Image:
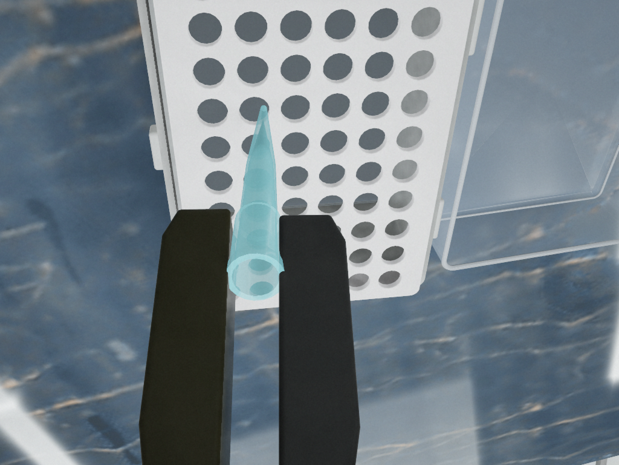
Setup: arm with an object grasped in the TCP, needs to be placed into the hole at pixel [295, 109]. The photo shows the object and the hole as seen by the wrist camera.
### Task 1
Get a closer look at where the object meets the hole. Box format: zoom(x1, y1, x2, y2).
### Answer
zoom(180, 70, 330, 220)
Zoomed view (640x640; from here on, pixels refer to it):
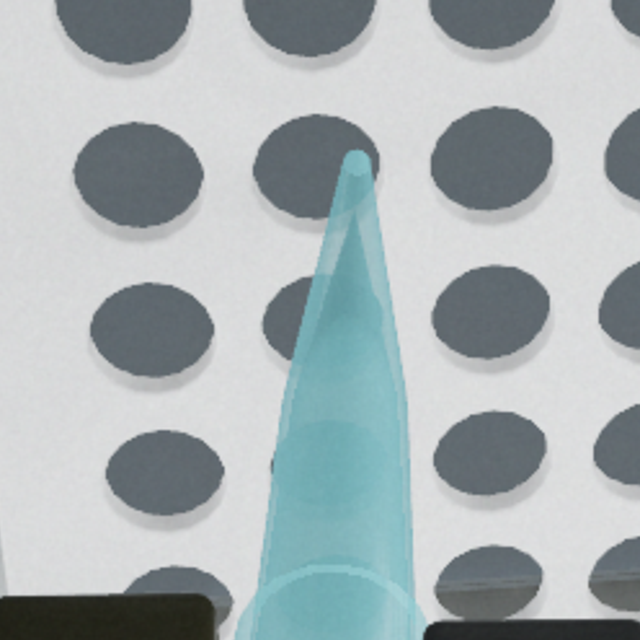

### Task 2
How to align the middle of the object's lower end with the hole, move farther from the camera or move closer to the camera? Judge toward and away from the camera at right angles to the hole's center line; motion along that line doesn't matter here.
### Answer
farther

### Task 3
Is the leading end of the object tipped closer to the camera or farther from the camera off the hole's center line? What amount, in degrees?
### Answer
farther, 5.9°

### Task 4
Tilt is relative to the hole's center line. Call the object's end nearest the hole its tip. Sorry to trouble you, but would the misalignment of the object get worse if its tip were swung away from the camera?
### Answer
Yes

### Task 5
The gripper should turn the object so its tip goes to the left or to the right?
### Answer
So the tip goes to the left.

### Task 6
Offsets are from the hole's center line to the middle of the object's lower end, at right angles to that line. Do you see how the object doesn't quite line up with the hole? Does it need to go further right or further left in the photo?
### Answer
It needs to go further right.

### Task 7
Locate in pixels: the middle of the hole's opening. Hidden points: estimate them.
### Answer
(494, 168)

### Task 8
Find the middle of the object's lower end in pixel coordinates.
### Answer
(356, 162)

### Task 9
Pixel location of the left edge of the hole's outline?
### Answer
(431, 182)

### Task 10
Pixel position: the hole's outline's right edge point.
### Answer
(557, 153)

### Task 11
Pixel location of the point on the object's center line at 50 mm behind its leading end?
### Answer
(335, 605)

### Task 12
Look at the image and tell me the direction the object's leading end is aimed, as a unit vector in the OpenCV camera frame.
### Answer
[-0.05, -0.55, 0.83]

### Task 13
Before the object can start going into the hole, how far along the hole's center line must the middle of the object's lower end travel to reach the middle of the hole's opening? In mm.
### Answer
0.3 mm

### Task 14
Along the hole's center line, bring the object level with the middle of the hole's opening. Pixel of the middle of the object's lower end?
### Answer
(356, 160)
